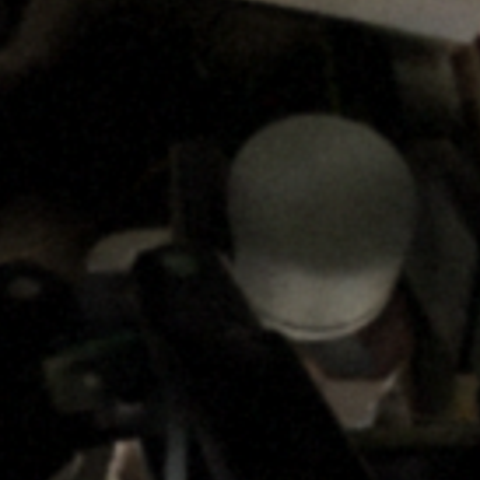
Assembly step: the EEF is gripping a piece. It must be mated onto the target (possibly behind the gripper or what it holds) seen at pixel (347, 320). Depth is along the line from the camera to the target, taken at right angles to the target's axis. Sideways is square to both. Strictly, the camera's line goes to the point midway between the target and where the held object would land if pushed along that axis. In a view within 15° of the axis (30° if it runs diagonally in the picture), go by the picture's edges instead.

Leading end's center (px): (306, 255)
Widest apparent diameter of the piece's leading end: 183 px
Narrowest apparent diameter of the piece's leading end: 160 px
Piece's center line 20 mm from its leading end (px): (327, 192)
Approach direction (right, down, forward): [-0.13, 0.65, 0.75]
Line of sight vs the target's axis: 37°

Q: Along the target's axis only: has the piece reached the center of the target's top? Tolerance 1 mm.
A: No
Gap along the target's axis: 10 mm
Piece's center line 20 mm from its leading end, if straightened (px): (338, 178)
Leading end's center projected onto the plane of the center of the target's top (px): (292, 289)

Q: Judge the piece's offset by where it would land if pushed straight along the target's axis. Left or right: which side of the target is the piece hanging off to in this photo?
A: left

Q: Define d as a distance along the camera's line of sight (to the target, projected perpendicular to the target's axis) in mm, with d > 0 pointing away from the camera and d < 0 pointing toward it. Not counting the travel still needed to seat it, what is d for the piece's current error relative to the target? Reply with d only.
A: 1

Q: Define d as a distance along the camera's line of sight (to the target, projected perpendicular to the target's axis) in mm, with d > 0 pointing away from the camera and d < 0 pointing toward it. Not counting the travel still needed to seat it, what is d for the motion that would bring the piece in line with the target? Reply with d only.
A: -1

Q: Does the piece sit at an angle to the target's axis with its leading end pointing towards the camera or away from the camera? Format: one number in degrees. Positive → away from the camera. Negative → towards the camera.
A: 9
